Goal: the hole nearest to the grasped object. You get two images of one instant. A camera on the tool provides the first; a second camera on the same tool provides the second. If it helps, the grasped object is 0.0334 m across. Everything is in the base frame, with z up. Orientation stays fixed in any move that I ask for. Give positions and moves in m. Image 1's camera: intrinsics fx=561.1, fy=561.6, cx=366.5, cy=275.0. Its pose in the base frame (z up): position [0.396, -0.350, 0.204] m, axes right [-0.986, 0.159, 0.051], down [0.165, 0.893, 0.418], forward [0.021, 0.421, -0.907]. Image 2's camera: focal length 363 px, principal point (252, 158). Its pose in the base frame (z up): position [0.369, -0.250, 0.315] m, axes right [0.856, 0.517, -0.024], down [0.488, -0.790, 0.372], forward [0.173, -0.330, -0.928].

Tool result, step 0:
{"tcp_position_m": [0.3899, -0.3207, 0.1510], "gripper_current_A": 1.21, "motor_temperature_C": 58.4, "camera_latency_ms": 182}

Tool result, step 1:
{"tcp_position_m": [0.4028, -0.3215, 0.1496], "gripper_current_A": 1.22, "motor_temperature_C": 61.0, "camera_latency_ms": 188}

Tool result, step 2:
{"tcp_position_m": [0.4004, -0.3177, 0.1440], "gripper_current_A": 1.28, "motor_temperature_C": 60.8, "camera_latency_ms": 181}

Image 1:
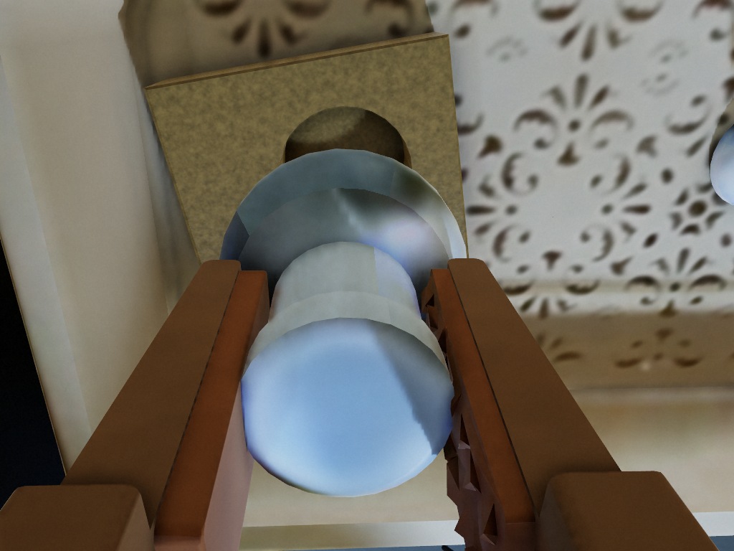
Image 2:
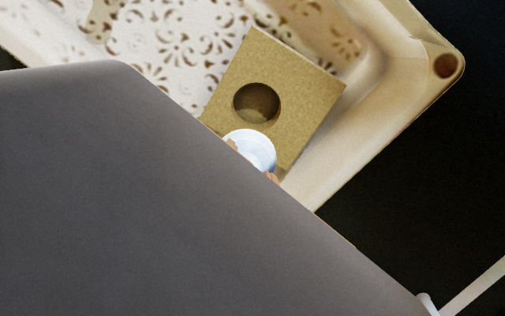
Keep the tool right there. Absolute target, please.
[0.4004, -0.3177, 0.1440]

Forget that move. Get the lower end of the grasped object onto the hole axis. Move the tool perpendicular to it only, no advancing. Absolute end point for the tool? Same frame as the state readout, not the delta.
[0.4003, -0.3091, 0.1440]

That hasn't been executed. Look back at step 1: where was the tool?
[0.4028, -0.3215, 0.1496]
